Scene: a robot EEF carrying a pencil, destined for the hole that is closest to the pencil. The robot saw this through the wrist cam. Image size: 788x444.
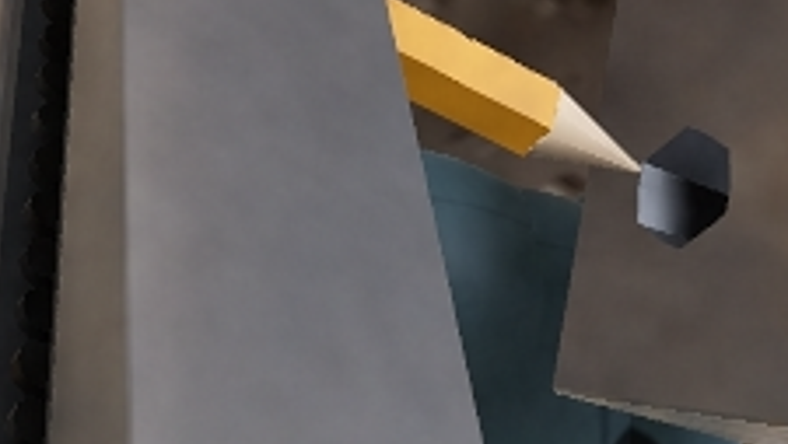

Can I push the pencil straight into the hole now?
Not yet. Swing the pencil's back end 6 degrees toward the bottom of the picture and 9 degrees to the near side, pivoting on its leading end. Shift the pencil 0.0016 m to the near side. Then push it straight in.

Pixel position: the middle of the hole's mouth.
(683, 187)

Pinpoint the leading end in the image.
(638, 170)

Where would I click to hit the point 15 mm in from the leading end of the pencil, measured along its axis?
(505, 101)

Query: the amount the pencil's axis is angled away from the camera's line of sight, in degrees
55

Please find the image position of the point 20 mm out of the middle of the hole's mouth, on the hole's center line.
(517, 124)

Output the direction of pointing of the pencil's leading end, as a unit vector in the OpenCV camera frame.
[0.83, 0.43, 0.35]

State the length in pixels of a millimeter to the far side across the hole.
8.3

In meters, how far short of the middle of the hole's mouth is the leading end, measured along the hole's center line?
0.0042 m

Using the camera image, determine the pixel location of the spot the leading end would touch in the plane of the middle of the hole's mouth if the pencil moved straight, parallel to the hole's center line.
(671, 182)
